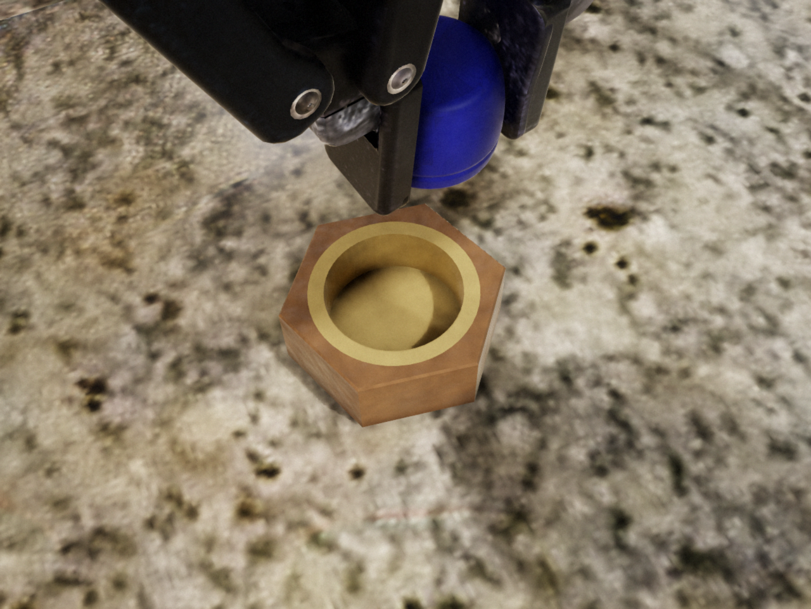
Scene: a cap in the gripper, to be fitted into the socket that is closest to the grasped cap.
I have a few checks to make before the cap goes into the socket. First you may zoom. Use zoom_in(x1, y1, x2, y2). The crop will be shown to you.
zoom_in(140, 0, 590, 450)
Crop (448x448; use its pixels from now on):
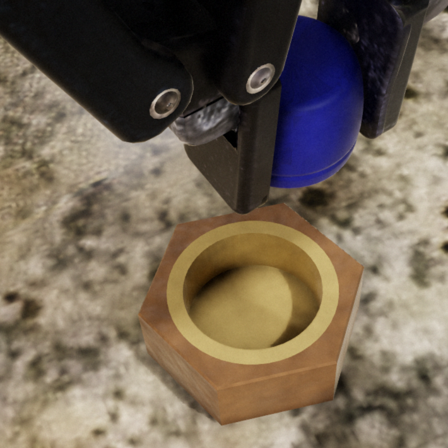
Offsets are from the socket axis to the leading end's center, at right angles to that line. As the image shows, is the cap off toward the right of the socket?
Yes
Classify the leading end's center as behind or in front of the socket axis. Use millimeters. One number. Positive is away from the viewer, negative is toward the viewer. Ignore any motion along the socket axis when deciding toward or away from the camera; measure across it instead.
19.1
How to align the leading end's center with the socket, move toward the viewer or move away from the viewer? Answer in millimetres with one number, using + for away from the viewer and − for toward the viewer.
-19.1
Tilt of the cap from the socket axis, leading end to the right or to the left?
Left
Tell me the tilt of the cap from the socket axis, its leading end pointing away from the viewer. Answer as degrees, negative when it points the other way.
3.7
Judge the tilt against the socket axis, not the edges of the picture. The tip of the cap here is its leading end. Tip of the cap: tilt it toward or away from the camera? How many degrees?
Toward, 3.7°
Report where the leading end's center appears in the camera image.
[285, 135]
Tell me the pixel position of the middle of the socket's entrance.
[252, 288]
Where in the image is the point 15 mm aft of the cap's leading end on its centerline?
[289, 87]
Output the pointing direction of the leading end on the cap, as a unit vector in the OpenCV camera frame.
[-0.04, 0.49, 0.87]
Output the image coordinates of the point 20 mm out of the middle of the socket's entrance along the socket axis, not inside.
[250, 237]
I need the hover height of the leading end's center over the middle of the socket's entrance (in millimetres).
30.8
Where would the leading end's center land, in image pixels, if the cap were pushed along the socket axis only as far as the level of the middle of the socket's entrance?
[284, 223]
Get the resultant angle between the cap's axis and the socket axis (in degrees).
4.7
